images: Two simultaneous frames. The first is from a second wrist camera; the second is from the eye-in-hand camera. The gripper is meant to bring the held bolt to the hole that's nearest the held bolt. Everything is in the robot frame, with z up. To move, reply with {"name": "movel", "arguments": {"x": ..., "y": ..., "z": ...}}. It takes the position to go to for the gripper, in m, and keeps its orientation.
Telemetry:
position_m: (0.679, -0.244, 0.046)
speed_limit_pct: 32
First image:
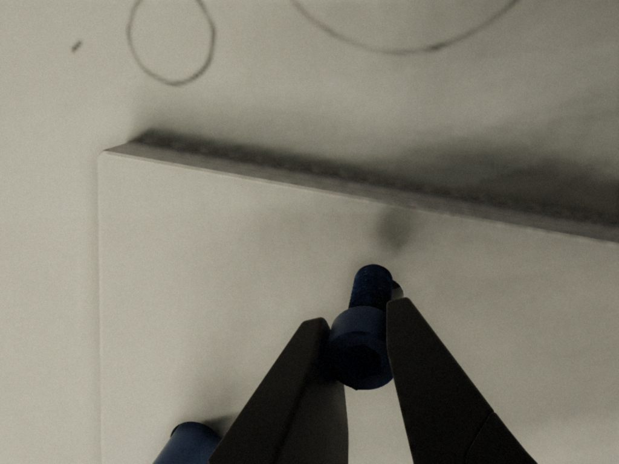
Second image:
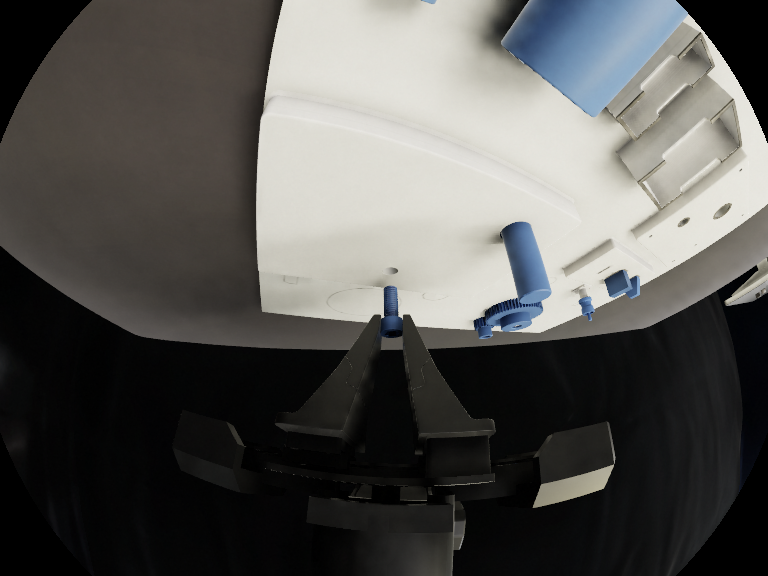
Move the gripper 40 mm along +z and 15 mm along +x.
{"name": "movel", "arguments": {"x": 0.694, "y": -0.244, "z": 0.086}}
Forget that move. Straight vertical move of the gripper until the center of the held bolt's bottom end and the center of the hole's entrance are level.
{"name": "movel", "arguments": {"x": 0.679, "y": -0.244, "z": 0.038}}
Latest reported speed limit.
32%
